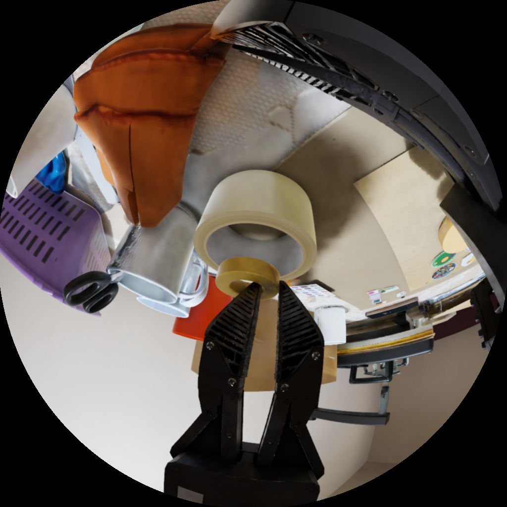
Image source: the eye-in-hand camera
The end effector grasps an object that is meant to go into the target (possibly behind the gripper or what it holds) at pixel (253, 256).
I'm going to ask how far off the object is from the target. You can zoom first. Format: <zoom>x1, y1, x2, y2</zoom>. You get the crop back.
<zoom>150, 190, 320, 360</zoom>
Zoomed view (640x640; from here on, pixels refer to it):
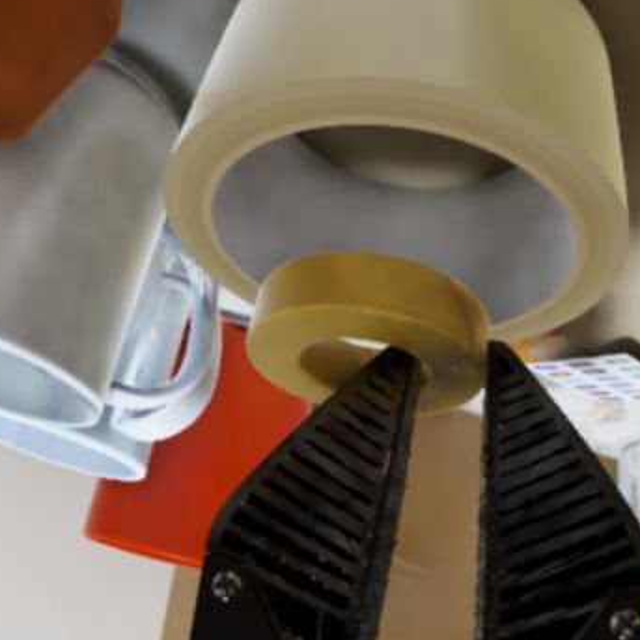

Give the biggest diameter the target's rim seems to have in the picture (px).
368

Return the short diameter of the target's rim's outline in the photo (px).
203

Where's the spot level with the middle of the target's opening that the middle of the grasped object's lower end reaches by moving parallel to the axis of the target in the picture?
(381, 261)

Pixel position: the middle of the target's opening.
(390, 251)

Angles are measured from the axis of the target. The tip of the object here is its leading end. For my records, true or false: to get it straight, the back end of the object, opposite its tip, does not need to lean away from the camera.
False

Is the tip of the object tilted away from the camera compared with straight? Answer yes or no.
yes

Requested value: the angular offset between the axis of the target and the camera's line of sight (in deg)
58

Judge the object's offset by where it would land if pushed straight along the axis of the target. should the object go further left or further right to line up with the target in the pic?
further right

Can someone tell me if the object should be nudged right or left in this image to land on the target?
It should be nudged right.

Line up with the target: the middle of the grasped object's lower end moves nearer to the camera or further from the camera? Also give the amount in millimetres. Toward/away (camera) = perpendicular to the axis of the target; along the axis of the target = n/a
4.3 mm nearer

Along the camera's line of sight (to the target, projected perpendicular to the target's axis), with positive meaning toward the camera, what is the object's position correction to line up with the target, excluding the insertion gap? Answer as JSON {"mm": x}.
{"mm": 4.3}

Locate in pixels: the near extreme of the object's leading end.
(382, 251)

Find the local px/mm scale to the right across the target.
4.8

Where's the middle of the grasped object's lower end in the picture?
(372, 318)

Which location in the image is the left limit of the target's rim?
(212, 224)

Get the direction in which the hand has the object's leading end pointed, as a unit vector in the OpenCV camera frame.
[0.13, -0.79, 0.59]

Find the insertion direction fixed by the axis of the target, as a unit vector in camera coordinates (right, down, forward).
[0.12, -0.83, 0.54]

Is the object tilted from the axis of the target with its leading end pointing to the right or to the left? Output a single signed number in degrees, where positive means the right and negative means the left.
0
